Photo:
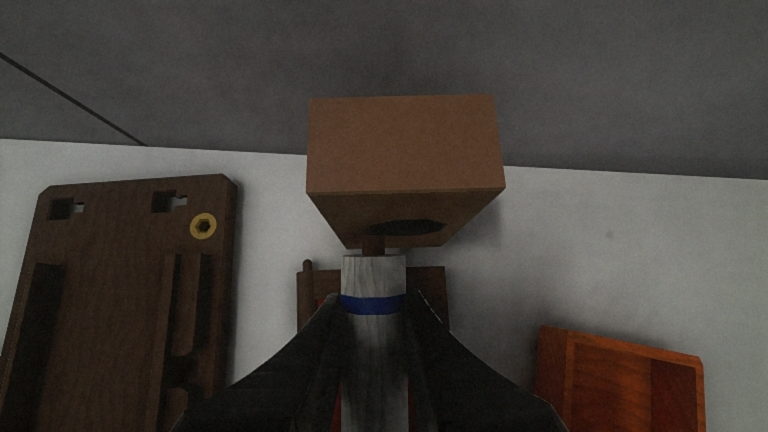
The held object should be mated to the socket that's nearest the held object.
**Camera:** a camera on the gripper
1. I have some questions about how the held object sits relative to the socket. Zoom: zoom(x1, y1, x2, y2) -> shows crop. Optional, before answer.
zoom(140, 112, 460, 432)
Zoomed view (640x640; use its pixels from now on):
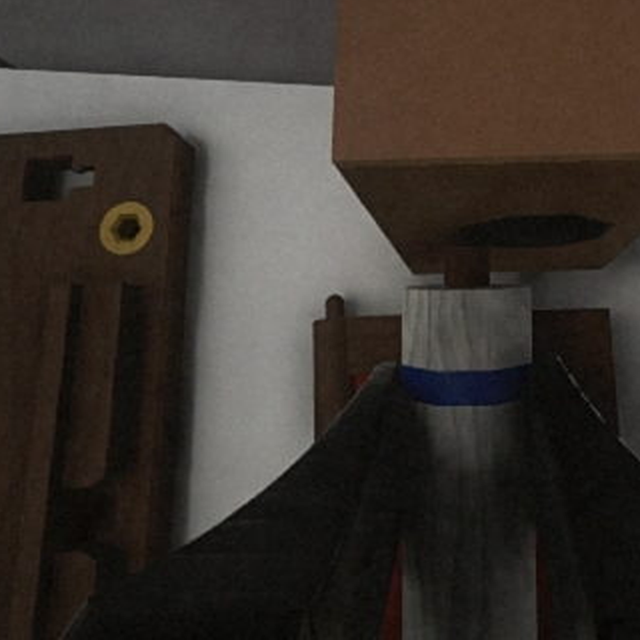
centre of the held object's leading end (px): (466, 244)
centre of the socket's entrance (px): (535, 233)
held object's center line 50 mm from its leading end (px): (469, 510)
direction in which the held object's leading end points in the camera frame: [-0.01, -1.00, 0.08]
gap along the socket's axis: 1 mm
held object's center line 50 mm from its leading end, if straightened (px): (472, 526)
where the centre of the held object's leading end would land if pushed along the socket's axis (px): (466, 237)
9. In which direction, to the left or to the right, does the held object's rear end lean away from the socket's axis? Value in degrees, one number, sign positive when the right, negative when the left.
-1
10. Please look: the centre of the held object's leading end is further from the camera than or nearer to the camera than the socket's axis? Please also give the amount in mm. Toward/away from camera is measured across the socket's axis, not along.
further, 2 mm
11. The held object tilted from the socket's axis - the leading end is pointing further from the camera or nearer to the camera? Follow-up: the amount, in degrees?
nearer, 10°
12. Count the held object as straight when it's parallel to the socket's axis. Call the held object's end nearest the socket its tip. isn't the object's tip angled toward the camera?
yes
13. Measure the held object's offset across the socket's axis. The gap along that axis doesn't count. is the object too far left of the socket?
yes
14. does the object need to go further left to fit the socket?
no
